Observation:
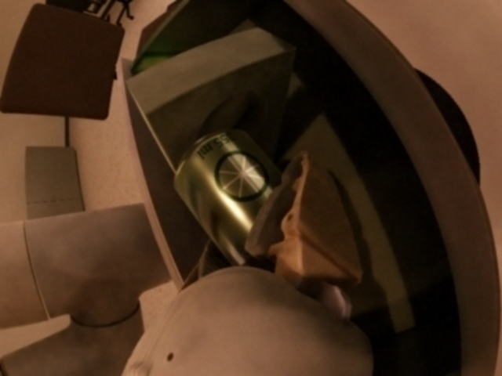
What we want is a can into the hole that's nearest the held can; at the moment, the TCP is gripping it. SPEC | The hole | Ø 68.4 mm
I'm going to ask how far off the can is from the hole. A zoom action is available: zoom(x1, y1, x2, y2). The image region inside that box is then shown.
zoom(80, 10, 310, 240)
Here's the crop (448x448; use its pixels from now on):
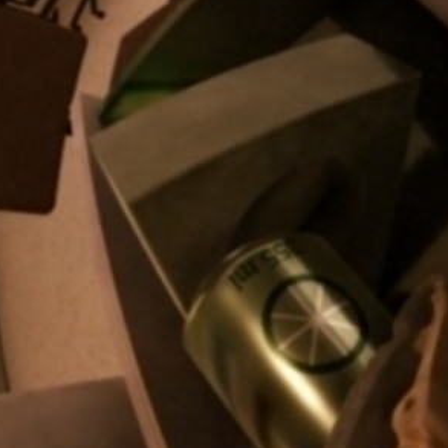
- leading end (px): (244, 280)
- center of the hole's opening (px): (302, 230)
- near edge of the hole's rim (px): (271, 183)
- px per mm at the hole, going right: 2.5
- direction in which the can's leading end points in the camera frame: [-0.63, -0.76, 0.18]
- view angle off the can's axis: 64.8°
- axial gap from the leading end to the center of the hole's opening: 4.8 mm
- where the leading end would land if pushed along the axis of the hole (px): (238, 272)
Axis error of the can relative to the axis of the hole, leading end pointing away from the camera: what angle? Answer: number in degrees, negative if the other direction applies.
-7.8
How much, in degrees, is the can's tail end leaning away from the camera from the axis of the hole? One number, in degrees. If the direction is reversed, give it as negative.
7.8
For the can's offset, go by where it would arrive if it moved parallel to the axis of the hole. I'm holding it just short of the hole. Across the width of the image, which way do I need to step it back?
To the right.
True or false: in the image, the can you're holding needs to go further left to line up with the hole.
False
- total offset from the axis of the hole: 30.6 mm
